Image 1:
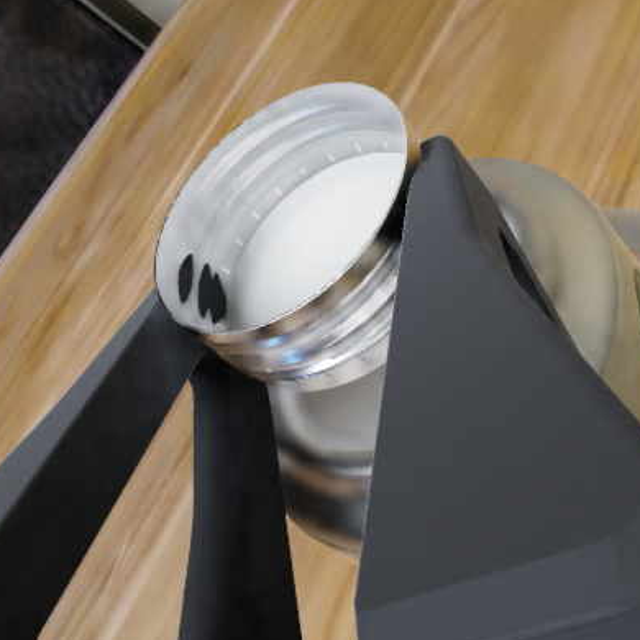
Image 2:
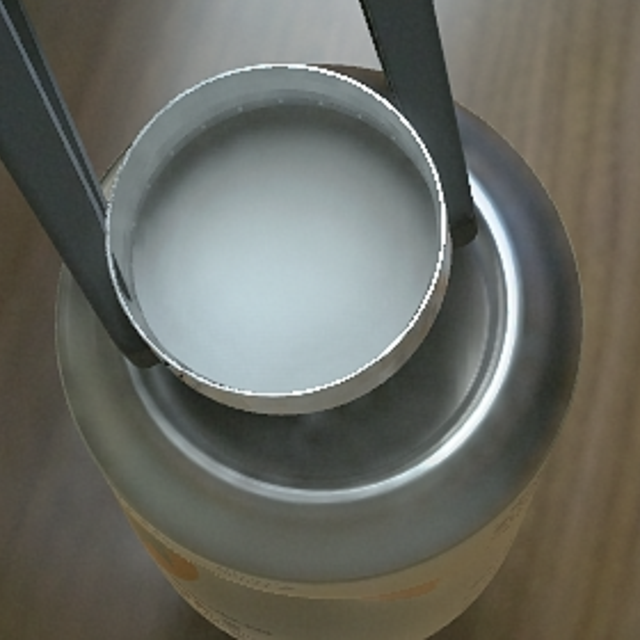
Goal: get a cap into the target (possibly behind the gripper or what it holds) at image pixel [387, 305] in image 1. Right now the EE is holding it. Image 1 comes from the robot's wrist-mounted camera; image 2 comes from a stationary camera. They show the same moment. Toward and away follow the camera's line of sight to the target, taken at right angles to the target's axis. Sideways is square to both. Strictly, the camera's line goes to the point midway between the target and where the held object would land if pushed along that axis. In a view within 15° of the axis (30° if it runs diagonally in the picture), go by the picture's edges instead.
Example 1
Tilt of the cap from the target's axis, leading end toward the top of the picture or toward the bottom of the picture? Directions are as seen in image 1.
Down
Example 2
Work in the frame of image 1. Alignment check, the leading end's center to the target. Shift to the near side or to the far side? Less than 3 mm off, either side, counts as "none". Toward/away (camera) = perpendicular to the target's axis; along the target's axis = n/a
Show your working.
Leading end at (344, 269), target at (387, 305)
Gap along the axis ≈ 13.6 mm
Pushed straight in, it lands at (400, 318)
Its miss has a component of 18.5 px to the near side
Scale that way ≈ 4.6 px/mm
Offset = 18.5 / 4.6 = 4.0 mm
So: Far side
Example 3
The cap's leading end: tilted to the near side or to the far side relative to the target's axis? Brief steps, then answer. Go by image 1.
If it were straight, the cap would be seen about 52° from end-on
It's seen about 48° from end-on
Its back end leans 52 - 48 = 4° to the near side, so its leading end points to the far side
So: Far side
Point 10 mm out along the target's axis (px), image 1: (347, 270)
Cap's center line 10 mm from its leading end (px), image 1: (304, 228)
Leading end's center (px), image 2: (290, 260)
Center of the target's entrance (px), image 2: (317, 304)
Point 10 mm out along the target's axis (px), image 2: (316, 288)
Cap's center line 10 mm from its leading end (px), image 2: (281, 242)
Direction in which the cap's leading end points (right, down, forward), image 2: [0.11, 0.21, 0.97]
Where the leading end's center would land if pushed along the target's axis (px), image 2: (292, 284)
